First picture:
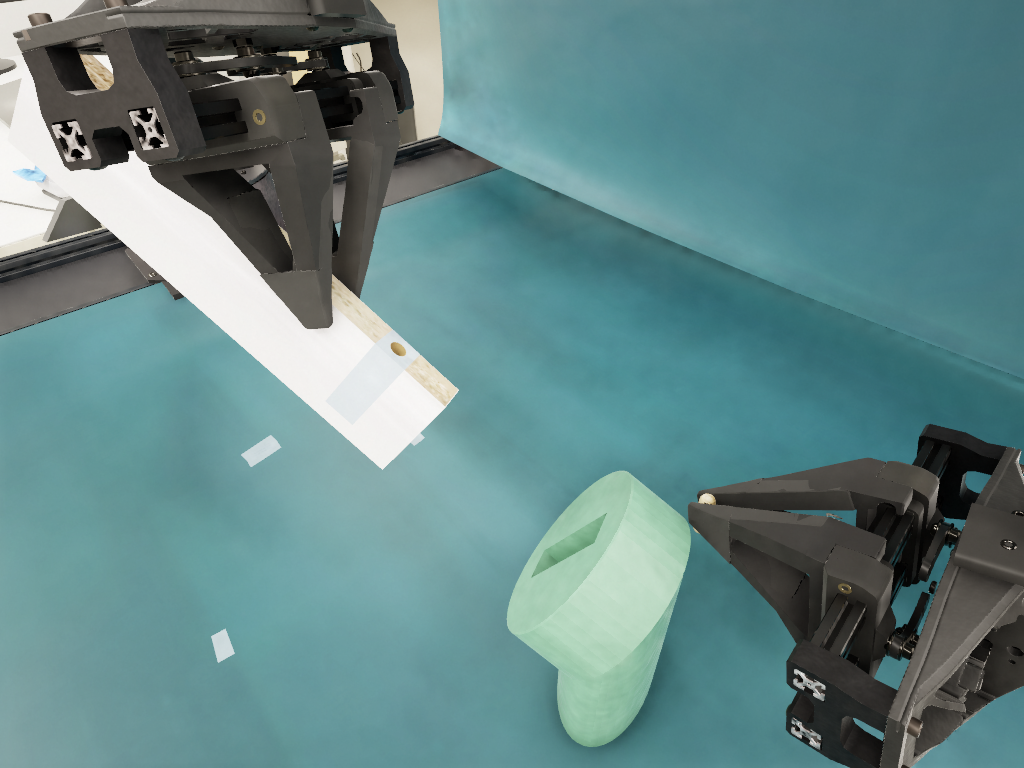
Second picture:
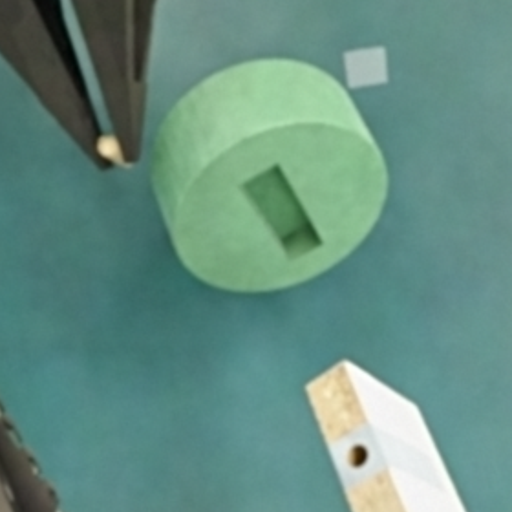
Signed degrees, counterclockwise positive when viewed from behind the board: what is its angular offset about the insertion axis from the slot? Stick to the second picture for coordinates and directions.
+14
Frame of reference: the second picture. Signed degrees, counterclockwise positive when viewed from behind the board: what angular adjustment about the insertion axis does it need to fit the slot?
-14
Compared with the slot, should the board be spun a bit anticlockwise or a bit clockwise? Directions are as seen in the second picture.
clockwise
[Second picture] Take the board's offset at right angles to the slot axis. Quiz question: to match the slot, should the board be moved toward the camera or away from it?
Toward it
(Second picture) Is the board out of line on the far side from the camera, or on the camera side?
On the far side from the camera, 1.7 mm.
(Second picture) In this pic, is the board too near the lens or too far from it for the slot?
Too far
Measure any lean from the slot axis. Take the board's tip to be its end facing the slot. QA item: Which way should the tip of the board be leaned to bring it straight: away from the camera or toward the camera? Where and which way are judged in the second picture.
The tip should be leaned 4° toward the camera.
